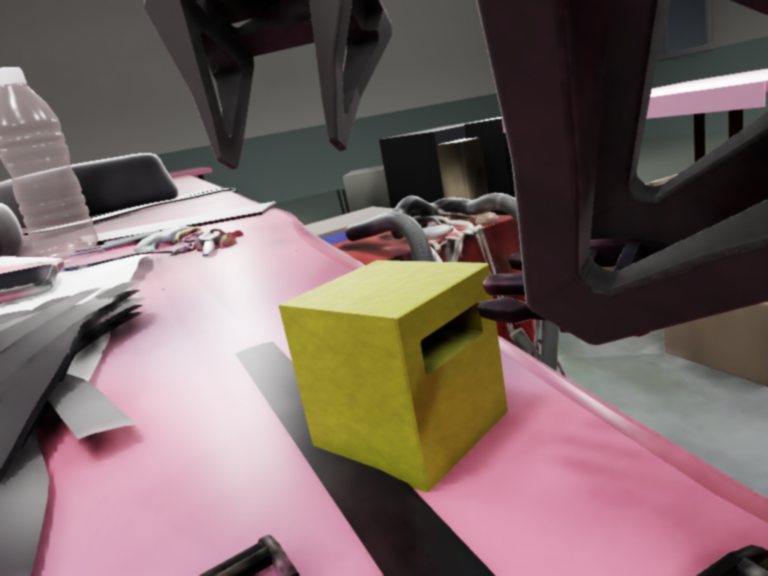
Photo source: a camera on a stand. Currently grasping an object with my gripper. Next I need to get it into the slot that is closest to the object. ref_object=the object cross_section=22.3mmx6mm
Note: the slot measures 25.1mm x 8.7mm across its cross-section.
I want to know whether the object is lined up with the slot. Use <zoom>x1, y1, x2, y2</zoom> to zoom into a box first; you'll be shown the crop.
<zoom>320, 190, 630, 500</zoom>
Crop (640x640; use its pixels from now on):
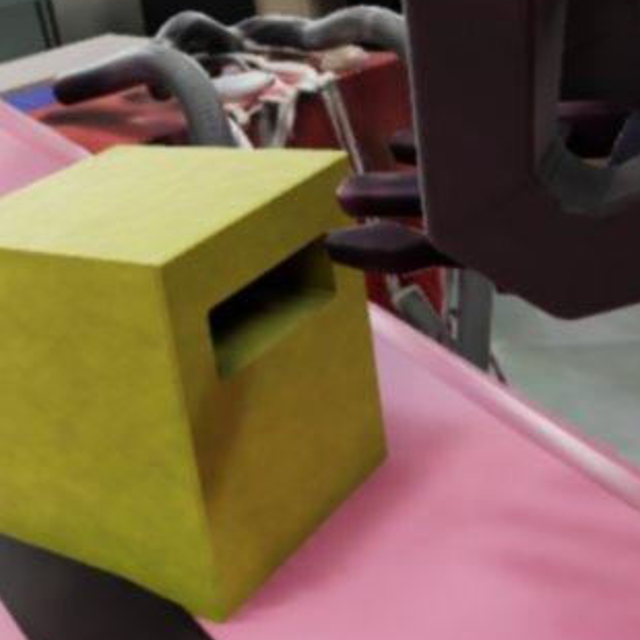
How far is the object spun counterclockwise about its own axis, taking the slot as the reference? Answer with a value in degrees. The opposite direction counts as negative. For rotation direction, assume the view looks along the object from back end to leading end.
+21
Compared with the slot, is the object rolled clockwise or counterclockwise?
counterclockwise
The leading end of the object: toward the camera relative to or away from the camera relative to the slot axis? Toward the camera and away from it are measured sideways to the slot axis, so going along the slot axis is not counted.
toward
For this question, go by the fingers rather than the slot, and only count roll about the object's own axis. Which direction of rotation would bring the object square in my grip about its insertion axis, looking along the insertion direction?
Clockwise
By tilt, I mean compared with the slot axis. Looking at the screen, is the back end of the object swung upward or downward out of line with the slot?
upward
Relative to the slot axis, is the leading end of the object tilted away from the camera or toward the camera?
away
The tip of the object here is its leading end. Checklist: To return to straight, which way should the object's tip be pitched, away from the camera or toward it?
The tip should be pitched 2° toward the camera.
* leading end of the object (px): x=344, y=195
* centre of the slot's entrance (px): x=276, y=303
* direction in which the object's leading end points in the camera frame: [-0.74, 0.00, 0.68]
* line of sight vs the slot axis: 57 deg
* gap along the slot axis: 9.7 mm
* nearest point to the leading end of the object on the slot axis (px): x=351, y=313
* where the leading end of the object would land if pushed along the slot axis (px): x=269, y=191
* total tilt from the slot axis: 4 deg
